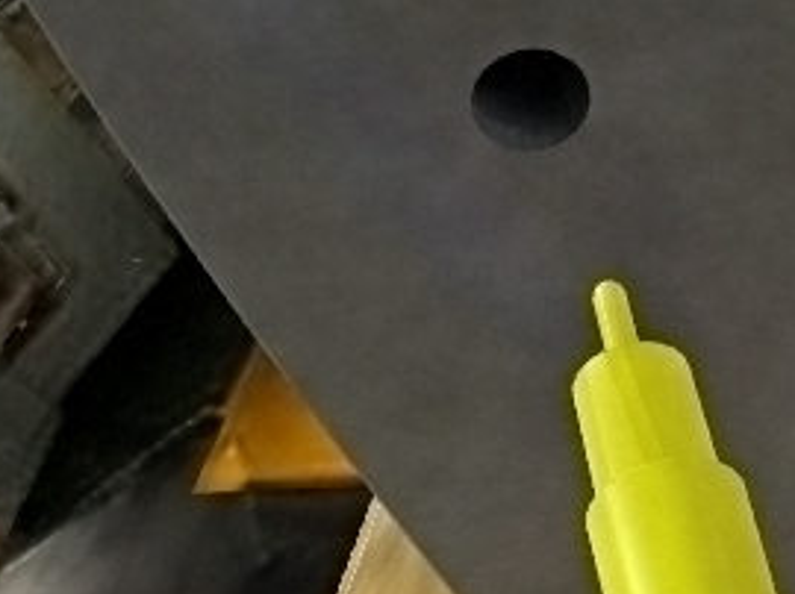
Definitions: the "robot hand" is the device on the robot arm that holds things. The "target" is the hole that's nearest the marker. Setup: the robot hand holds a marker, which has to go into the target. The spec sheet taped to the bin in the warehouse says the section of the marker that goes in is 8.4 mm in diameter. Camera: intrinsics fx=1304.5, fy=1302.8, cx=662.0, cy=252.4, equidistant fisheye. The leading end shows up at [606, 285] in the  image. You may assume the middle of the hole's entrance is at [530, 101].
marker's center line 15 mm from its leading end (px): [646, 440]
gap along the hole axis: 23 mm
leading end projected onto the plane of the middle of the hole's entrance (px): [570, 124]
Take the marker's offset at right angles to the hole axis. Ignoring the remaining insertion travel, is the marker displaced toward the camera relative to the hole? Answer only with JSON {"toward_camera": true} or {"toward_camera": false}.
{"toward_camera": false}
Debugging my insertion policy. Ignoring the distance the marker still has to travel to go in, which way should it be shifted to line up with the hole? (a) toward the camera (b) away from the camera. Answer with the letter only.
a
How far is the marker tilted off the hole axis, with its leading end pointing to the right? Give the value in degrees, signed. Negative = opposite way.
-1
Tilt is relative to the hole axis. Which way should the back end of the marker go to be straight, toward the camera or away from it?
Toward the camera, by 7°.
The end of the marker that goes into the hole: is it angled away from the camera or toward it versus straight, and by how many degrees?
Toward the camera, 7°
